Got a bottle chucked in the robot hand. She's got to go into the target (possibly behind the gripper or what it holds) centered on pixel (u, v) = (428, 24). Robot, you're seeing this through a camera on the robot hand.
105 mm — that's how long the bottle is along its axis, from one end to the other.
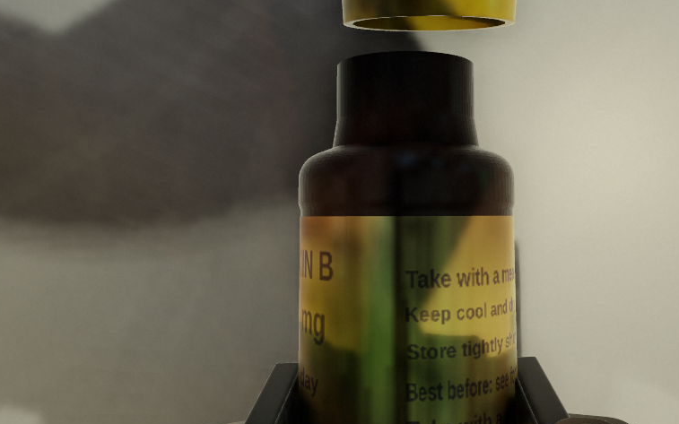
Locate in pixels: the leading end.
(405, 67)
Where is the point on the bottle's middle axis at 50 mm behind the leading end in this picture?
(407, 282)
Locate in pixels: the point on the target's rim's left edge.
(352, 24)
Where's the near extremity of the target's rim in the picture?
(429, 16)
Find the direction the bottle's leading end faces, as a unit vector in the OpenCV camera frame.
[0.00, -0.99, 0.11]
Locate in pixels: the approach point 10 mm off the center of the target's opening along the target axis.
(428, 66)
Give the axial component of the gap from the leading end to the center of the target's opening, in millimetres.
10.3 mm
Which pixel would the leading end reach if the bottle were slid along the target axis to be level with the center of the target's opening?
(405, 23)
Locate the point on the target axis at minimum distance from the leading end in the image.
(428, 67)
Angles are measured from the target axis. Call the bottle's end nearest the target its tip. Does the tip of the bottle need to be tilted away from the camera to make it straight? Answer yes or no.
no
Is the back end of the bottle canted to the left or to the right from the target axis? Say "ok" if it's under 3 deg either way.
ok
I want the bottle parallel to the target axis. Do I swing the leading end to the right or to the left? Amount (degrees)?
Right, 1 deg
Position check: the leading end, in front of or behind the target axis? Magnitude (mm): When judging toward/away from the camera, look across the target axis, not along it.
Unclear from this view: somewhere between 10.0 mm in front and 1.0 mm behind. I'd look again from closer, or from another side.
